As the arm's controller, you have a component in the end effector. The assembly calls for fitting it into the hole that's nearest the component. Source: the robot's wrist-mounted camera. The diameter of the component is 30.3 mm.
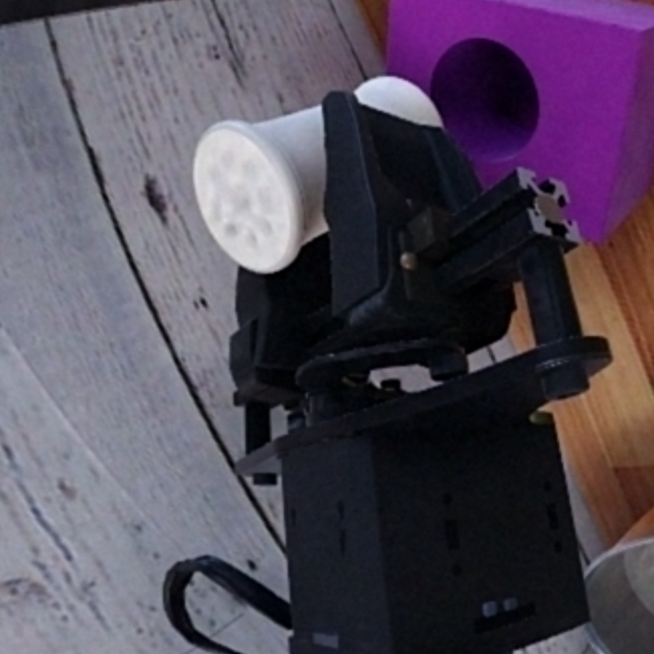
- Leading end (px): [396, 136]
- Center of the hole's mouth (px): [481, 101]
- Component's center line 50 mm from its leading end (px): [241, 199]
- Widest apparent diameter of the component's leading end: 122 px
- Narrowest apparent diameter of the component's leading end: 95 px
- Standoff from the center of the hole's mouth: 20 mm
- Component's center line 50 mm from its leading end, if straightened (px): [232, 201]
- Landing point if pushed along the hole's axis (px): [442, 117]

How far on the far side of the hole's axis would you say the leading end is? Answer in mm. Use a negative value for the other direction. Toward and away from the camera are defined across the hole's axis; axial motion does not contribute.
+14

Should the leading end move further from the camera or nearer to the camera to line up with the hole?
Nearer

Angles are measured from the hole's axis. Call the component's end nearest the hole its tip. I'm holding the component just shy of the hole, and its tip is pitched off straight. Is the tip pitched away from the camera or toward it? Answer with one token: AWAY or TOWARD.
AWAY

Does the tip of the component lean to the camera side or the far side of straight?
It leans to the far side, by 4°.
